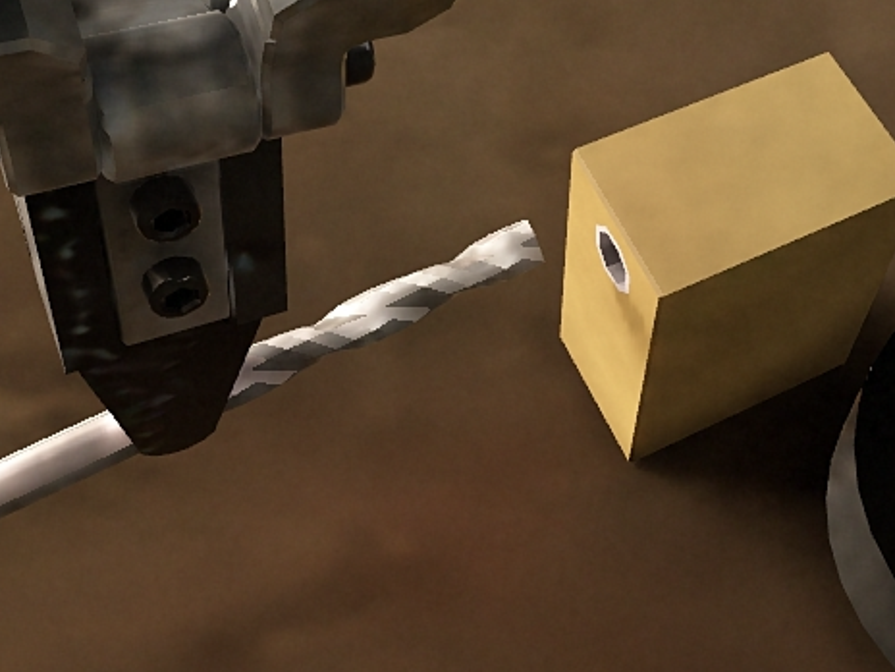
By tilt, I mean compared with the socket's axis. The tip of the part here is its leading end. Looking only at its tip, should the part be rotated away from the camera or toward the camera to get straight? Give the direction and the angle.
Away from the camera, 4.7°

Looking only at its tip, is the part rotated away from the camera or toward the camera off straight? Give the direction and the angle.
Toward the camera, 4.7°

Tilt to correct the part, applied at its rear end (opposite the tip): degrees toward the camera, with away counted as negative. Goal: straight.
4.7°

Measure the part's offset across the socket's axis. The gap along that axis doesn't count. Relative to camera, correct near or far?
Near

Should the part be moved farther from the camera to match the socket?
No

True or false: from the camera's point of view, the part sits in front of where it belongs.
False

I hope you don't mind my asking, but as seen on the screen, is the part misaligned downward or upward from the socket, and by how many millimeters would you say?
Upward, 5 mm

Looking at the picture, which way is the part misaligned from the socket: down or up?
Up

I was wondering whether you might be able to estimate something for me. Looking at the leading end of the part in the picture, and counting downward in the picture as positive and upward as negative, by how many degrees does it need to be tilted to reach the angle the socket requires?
+2.8°

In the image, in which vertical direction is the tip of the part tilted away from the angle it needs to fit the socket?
Up

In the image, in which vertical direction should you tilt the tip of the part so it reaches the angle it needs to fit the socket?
Down
